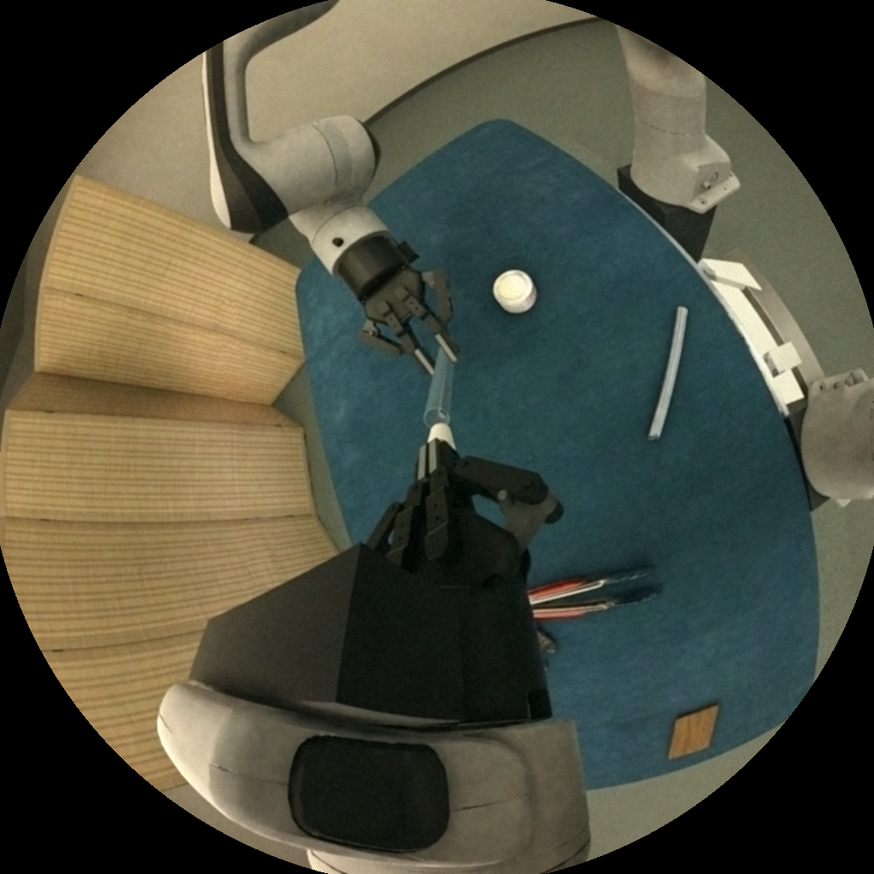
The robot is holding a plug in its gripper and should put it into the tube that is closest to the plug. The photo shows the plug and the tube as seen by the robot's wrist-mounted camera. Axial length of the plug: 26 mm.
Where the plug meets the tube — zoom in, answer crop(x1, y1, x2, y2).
crop(380, 370, 480, 470)
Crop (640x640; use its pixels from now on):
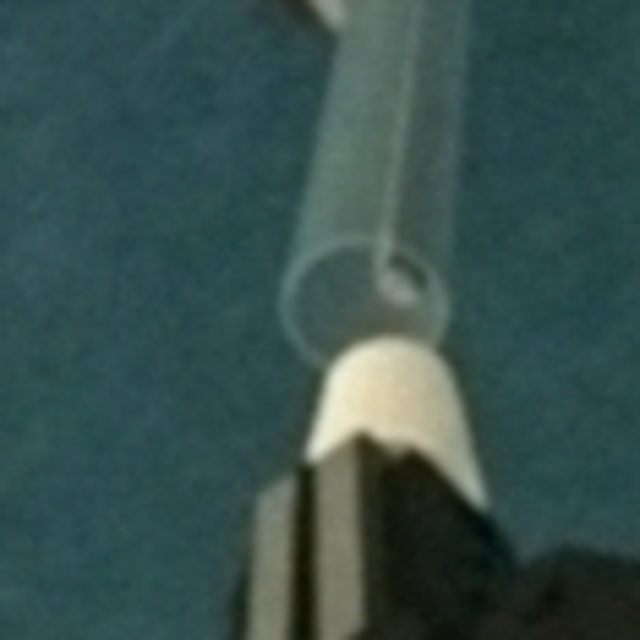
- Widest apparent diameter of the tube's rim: 147 px
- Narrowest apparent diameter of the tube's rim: 126 px
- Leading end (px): (391, 391)
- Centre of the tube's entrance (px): (364, 311)
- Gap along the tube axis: 12.6 mm
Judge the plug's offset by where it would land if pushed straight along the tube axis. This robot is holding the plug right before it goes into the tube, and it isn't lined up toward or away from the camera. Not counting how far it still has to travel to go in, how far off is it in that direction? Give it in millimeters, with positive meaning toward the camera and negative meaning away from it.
-3.3 mm
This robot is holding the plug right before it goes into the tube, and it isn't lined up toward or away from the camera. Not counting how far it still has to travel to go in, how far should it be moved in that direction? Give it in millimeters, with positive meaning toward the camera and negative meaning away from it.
+3.3 mm
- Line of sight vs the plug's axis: 32 degrees
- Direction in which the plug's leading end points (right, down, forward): [0.01, -0.54, 0.84]
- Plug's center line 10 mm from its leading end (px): (391, 436)
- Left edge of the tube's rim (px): (291, 301)
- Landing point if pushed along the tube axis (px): (397, 338)
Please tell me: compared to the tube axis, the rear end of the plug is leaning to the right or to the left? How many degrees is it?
Right, 4 degrees
